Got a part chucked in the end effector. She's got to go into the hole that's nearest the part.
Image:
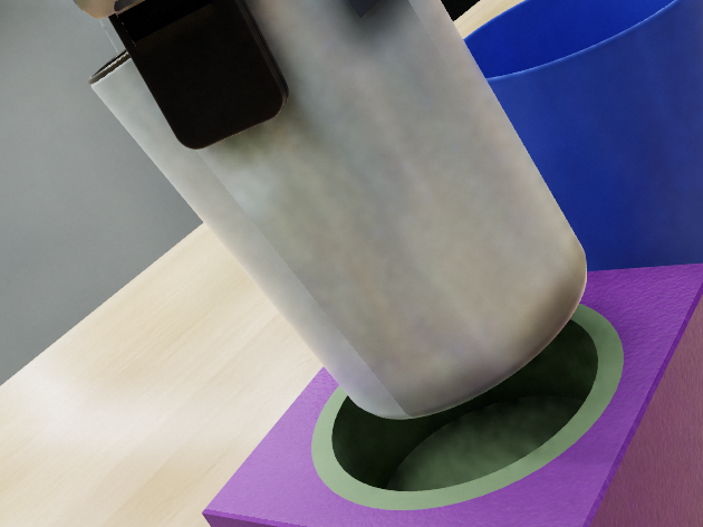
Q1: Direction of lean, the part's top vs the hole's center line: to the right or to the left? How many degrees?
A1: left, 9°
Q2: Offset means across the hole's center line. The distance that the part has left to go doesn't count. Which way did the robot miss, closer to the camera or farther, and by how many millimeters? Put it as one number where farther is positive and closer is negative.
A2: +6.8 mm
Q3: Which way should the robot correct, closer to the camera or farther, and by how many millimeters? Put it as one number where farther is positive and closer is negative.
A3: -6.8 mm
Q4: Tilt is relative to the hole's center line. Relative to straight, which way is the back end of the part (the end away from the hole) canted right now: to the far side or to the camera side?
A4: Far side
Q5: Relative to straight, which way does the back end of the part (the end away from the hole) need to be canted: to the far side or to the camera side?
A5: Camera side
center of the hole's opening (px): (457,391)
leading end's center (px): (467,329)
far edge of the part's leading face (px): (444,282)
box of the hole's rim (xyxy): [332, 308, 597, 491]
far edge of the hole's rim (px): (431,329)
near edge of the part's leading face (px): (497,391)
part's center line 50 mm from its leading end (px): (352,164)
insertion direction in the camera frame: [0.44, 0.80, 0.41]
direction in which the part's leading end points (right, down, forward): [0.58, 0.74, 0.34]
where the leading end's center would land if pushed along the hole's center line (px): (483,364)
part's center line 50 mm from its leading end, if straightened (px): (385,148)
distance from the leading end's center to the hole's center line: 10.8 mm
